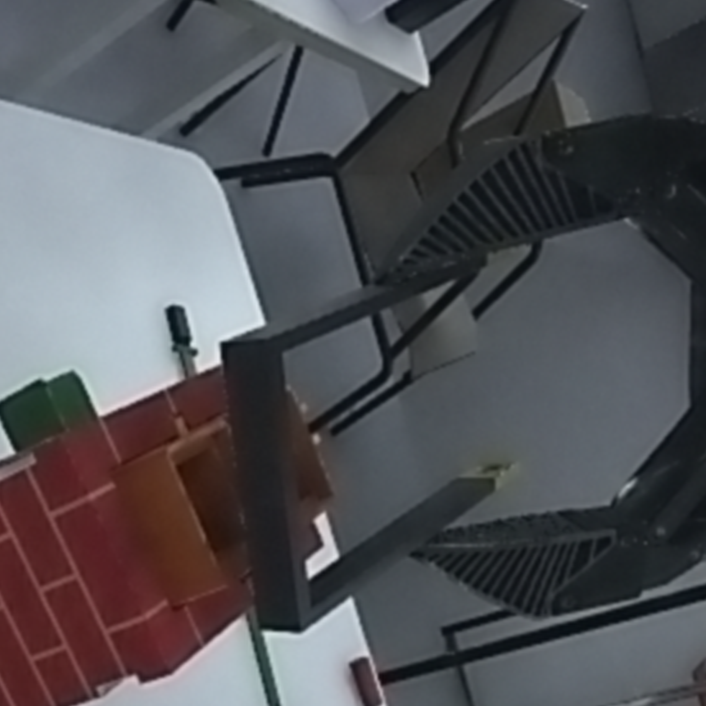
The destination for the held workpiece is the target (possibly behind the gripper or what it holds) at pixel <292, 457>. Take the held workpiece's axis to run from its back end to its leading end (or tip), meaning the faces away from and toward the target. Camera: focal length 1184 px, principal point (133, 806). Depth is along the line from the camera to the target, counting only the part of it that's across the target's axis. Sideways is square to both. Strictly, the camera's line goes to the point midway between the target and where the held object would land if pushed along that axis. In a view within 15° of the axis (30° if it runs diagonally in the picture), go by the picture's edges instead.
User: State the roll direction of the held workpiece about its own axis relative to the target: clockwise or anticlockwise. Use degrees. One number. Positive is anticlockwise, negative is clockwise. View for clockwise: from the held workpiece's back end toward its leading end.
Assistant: 0.1

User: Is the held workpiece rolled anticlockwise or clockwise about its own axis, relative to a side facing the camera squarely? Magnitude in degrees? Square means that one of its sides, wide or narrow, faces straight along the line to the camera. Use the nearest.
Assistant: anticlockwise, 13.1°

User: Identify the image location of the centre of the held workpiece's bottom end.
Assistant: (376, 419)

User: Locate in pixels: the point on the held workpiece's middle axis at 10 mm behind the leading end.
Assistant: (406, 418)

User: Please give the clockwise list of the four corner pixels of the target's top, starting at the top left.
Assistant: (238, 407), (291, 380), (340, 501), (293, 538)

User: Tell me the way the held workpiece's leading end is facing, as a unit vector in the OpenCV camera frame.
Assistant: [-0.78, -0.16, 0.60]

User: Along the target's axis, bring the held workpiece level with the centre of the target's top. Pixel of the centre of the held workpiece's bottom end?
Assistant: (291, 456)

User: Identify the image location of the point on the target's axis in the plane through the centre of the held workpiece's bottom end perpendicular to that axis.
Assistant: (377, 420)

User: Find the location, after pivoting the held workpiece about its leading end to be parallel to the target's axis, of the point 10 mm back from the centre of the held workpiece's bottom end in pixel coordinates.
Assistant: (406, 406)

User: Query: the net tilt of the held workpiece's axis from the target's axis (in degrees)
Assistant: 20.1°
